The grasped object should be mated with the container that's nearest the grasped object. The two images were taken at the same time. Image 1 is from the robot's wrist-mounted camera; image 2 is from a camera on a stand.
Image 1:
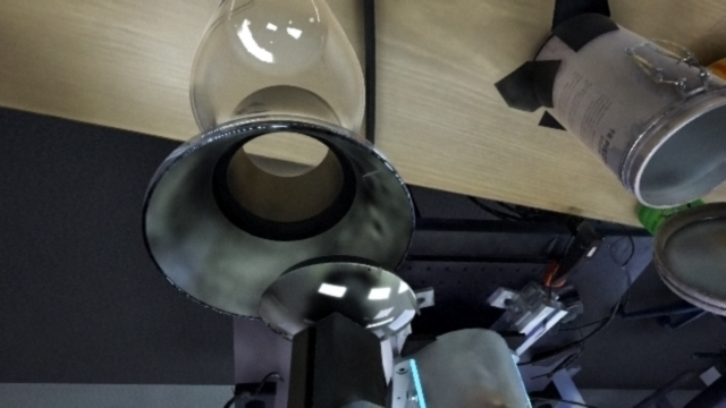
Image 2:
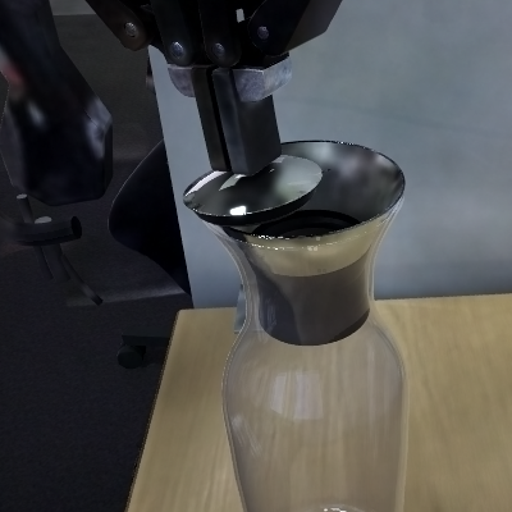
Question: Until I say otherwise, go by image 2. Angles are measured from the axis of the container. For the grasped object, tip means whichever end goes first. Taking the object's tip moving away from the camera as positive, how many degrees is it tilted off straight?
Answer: -6°
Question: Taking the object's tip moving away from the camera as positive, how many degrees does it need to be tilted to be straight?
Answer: 6°
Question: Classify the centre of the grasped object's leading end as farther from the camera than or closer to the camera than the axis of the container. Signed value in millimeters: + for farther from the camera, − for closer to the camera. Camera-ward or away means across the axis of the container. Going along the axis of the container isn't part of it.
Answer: -20
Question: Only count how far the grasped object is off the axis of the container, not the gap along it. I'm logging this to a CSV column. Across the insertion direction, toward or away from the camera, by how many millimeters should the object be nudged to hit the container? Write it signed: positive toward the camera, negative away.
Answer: -20
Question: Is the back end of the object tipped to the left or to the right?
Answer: left
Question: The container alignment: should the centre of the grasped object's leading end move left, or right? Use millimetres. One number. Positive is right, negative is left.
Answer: 18
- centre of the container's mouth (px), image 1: [285, 241]
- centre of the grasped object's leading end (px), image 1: [339, 293]
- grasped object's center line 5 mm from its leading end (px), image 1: [338, 305]
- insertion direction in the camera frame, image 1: [-0.16, -0.62, 0.77]
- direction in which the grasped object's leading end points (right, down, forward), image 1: [-0.04, -0.68, 0.73]
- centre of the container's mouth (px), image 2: [301, 184]
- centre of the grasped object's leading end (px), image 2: [257, 201]
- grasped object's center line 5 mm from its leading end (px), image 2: [254, 189]
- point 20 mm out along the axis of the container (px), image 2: [298, 138]
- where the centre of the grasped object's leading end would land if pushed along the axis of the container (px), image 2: [258, 213]
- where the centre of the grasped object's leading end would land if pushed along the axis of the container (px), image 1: [337, 281]
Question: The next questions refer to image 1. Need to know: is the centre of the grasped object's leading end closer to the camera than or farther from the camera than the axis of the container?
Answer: farther
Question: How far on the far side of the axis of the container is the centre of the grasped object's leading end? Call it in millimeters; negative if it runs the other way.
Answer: 21
